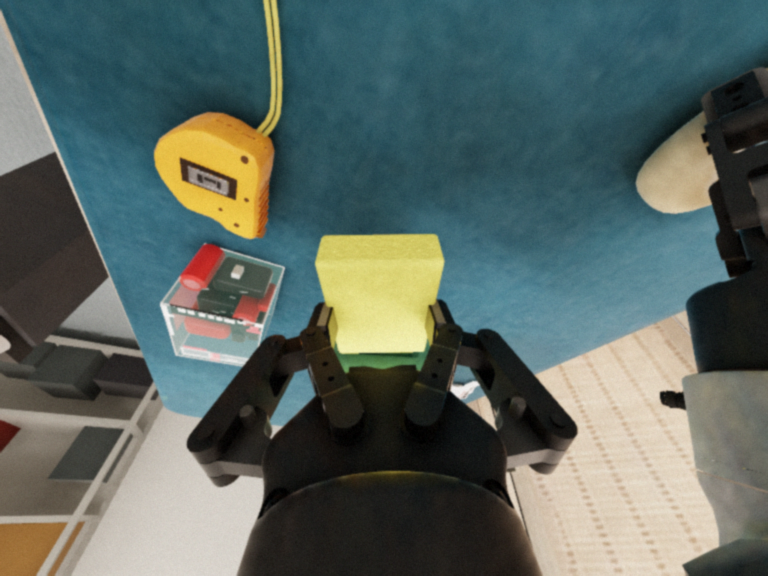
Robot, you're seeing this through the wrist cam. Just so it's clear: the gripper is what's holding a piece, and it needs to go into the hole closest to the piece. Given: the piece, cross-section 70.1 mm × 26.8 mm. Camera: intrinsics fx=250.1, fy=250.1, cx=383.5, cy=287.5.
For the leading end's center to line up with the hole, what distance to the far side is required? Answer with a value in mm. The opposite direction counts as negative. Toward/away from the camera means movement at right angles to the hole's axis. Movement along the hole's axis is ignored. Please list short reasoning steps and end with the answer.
Leading end at [381, 339], hole at [378, 340]
Gap along the axis ≈ 13.9 mm
Pushed straight in, it lands at [379, 347]
Its miss has a component of 6.6 px to the near side
Scale that way ≈ 0.98 px/mm
Offset = 6.6 / 0.98 = 6.7 mm
Answer: 6.7

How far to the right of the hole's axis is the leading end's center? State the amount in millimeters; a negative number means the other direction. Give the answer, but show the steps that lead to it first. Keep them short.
Leading end at [381, 339], hole at [378, 340]
Gap along the axis ≈ 13.9 mm
Pushed straight in, it lands at [379, 347]
Its miss has a component of 2.3 px right
Scale that way ≈ 1.11 px/mm
Offset = 2.3 / 1.11 = 2.1 mm
Answer: 2.1

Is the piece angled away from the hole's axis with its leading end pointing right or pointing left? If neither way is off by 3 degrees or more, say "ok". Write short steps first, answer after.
Leading end at [381, 339]
50 mm back along its center line: [380, 301]
If it were straight, that would be at [392, 303]
The difference has a component of 11.9 px left
At about 1.42 px/mm, that's 11.9 / 1.42 = 8.4 mm
Its rear end leans asin(8.4 / 50) = 10° that way, so its leading end points right
Answer: Right
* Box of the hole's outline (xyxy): [336, 324, 419, 358]
